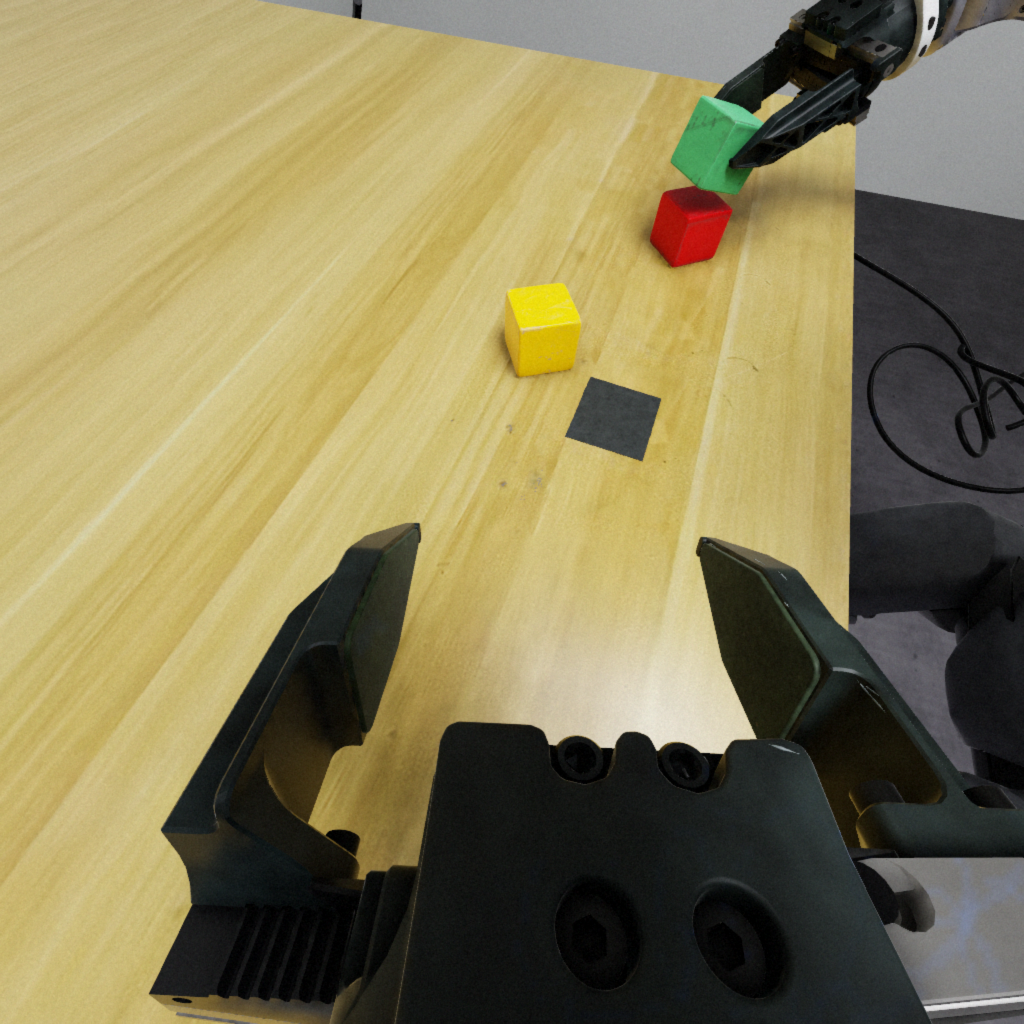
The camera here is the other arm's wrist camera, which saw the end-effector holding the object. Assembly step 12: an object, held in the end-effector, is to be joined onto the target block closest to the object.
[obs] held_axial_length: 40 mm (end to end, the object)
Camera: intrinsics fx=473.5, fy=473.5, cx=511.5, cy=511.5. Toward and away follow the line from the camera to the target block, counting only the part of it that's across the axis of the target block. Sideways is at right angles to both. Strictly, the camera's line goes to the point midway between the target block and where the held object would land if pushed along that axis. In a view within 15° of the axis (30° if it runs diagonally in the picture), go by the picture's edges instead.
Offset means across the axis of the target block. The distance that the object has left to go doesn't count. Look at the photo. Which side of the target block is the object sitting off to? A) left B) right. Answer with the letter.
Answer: A
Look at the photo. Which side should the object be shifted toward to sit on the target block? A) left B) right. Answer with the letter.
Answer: B
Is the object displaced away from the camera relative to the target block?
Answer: No
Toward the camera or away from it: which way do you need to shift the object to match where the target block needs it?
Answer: Away
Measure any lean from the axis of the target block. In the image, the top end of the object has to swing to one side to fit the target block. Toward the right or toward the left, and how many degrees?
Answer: Toward the left, 11°
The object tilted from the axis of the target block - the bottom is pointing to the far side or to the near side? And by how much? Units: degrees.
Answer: Near side, 11 deg
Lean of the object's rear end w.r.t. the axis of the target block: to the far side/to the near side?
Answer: Far side
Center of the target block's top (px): (697, 199)
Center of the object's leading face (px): (703, 179)
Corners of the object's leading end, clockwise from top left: (668, 161), (706, 169), (737, 196), (699, 190)
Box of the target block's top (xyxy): [662, 182, 734, 218]
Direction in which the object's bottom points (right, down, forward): [-0.28, 0.56, 0.78]
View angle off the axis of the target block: 65 deg
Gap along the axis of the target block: 17.0 mm
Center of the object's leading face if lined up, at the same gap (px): (706, 175)
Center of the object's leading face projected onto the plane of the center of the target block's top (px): (694, 203)
